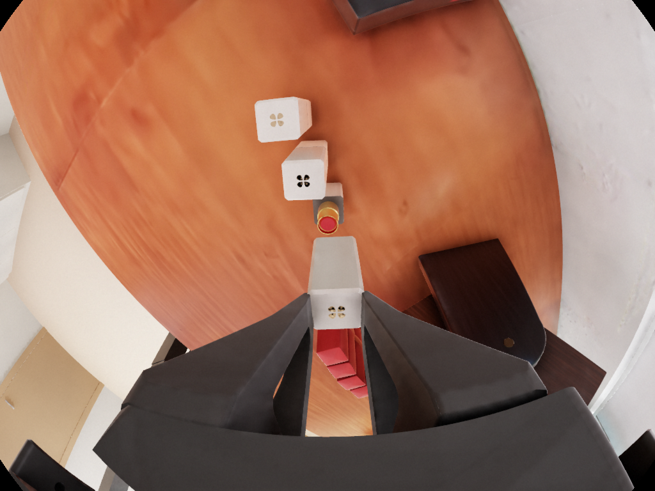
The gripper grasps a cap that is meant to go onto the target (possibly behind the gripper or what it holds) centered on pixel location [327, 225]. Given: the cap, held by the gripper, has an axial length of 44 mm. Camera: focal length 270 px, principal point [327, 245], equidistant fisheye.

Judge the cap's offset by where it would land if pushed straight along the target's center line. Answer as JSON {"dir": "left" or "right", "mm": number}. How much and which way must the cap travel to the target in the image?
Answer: {"dir": "left", "mm": 4.7}

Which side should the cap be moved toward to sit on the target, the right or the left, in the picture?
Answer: left

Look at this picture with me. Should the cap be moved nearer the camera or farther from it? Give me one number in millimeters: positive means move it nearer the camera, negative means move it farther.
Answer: +1.9 mm

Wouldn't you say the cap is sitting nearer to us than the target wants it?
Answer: No
